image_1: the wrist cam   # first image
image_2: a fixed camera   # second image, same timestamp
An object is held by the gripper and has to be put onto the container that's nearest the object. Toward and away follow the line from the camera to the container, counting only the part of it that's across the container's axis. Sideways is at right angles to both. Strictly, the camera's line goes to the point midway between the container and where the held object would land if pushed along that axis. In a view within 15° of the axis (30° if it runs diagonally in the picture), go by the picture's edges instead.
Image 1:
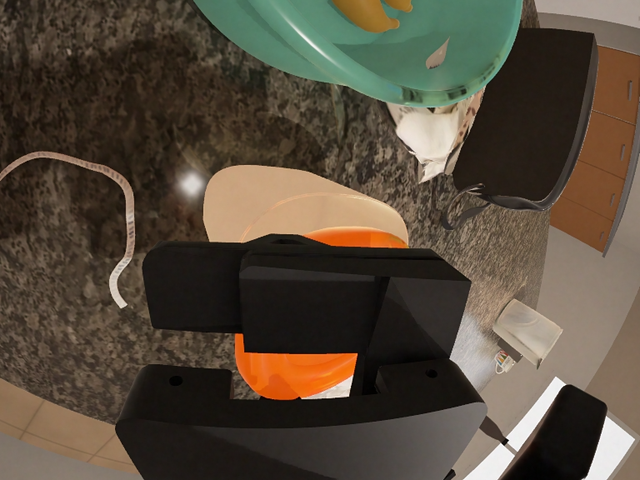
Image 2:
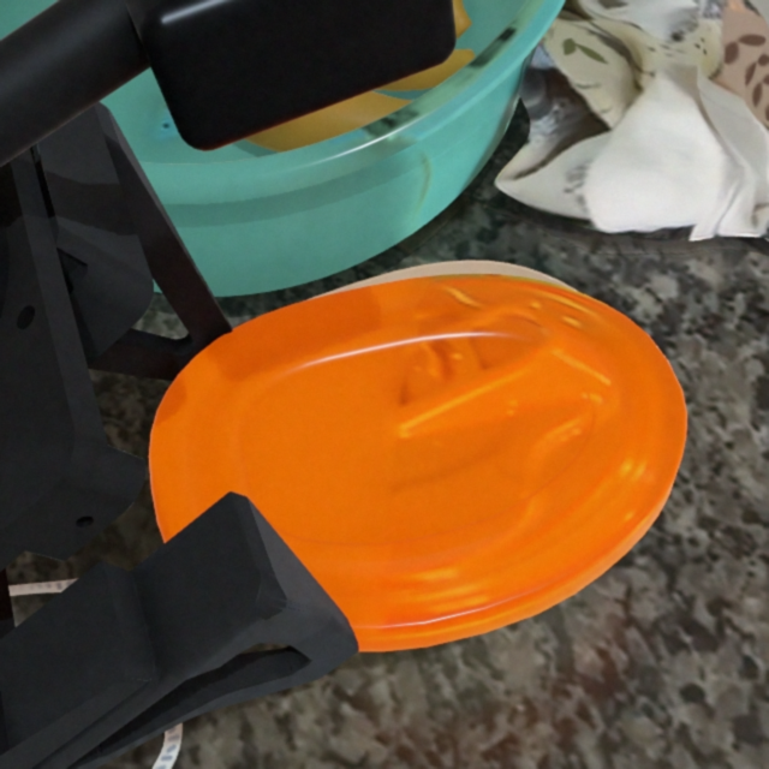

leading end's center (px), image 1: (339, 312)
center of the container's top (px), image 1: (333, 270)
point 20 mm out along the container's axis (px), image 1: (354, 289)
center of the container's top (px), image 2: (402, 409)
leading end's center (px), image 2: (421, 449)
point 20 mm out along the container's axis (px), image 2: (391, 374)
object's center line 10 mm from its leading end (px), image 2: (420, 426)
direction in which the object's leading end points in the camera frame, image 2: [0.05, 0.61, 0.79]
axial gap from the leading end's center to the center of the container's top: 13.9 mm
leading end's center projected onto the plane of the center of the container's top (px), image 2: (428, 471)
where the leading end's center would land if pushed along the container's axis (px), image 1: (326, 298)
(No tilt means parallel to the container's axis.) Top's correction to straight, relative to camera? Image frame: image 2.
8° toward the camera.
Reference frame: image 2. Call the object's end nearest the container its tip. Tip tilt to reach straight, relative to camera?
8° away from the camera.
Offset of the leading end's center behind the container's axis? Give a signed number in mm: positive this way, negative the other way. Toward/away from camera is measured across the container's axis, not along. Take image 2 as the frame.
-19.7
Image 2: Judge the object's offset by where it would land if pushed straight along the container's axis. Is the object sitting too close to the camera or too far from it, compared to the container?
Too close
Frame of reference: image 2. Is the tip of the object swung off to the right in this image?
No.
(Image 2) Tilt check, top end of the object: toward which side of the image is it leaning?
Right
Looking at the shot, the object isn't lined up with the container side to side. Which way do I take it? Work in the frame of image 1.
Right
